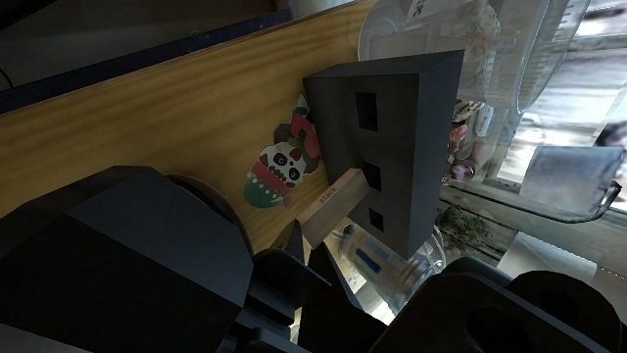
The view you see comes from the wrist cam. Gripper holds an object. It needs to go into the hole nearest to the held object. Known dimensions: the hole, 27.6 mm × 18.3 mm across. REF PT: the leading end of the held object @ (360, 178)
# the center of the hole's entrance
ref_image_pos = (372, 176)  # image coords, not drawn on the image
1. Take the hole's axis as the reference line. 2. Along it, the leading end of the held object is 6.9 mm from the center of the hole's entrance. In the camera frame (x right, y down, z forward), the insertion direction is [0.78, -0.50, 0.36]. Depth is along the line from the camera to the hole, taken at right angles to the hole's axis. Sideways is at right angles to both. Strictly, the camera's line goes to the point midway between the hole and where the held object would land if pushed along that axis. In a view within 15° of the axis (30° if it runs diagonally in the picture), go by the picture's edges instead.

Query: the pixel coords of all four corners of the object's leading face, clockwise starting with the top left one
(349, 168), (361, 168), (371, 189), (359, 187)
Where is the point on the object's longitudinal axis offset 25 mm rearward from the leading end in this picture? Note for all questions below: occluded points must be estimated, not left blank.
(343, 195)
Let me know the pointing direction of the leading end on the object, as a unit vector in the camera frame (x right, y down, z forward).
[0.70, -0.59, 0.40]
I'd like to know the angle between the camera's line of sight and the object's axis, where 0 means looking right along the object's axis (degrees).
57.0
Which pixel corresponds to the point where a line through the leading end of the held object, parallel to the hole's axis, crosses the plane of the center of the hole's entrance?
(365, 175)
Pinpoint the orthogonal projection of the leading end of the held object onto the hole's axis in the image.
(367, 180)
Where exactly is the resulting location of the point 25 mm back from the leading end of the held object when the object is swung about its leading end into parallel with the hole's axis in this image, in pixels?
(340, 193)
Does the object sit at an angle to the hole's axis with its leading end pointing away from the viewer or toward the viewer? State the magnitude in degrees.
1.0 degrees away
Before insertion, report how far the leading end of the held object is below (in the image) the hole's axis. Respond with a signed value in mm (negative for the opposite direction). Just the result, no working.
-4.7
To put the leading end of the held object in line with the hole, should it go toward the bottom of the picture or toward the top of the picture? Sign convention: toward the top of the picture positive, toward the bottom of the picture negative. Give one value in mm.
-4.7
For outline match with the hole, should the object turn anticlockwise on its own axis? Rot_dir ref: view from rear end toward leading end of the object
No
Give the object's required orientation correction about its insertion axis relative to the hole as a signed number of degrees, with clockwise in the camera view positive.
16.9°
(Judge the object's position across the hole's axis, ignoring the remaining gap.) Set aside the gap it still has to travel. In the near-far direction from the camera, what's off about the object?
It's too far from the camera.
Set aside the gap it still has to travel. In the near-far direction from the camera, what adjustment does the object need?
Move it nearer the camera.
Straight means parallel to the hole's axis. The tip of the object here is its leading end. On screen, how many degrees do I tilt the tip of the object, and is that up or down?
7.2°, down
